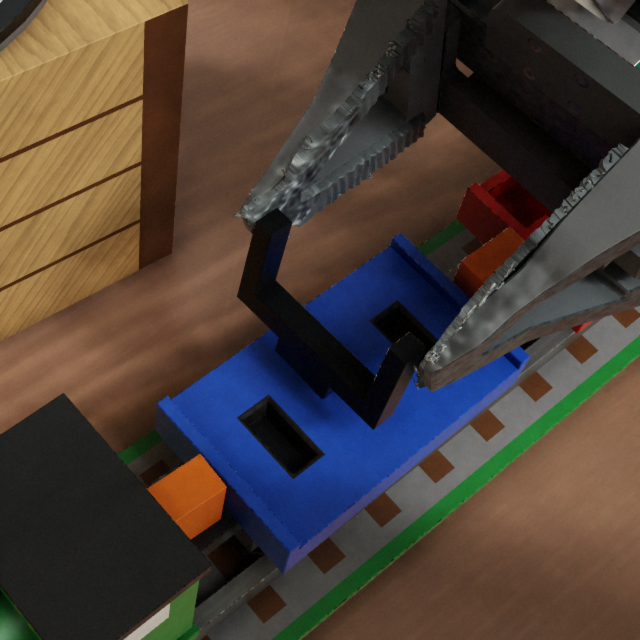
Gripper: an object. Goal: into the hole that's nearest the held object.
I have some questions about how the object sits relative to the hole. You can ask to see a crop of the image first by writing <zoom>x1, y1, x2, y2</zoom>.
<zoom>150, 240, 470, 560</zoom>
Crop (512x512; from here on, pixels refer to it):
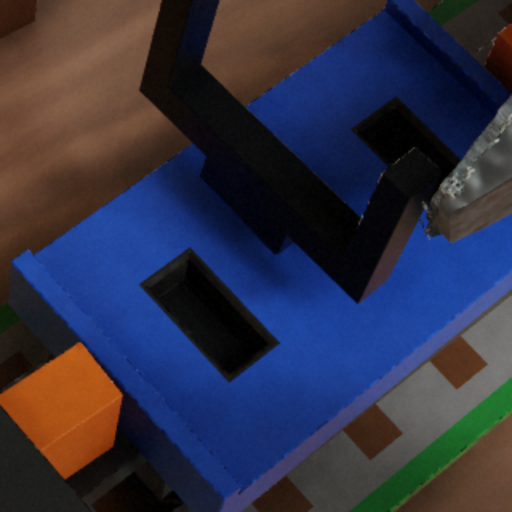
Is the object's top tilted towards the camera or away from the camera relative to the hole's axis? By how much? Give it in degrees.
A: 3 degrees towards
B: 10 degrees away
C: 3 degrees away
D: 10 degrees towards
C
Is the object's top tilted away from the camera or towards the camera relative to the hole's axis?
Away
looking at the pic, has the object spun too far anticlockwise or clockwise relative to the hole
anticlockwise
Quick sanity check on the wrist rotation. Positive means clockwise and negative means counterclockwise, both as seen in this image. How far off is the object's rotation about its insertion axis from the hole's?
-2°
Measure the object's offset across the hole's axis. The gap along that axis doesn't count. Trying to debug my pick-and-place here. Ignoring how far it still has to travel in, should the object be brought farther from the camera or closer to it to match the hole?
Closer
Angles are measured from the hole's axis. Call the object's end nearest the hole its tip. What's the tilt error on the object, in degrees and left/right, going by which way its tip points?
3° left
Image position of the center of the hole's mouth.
(209, 313)
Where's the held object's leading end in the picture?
(251, 210)
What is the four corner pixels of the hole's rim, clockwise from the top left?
(147, 285), (189, 254), (271, 342), (229, 374)
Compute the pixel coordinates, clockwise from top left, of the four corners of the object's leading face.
(198, 183), (228, 162), (304, 236), (275, 259)
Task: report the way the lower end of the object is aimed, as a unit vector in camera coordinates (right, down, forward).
[-0.20, 0.55, 0.81]
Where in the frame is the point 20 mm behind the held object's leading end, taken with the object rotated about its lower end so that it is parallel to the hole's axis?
(267, 152)
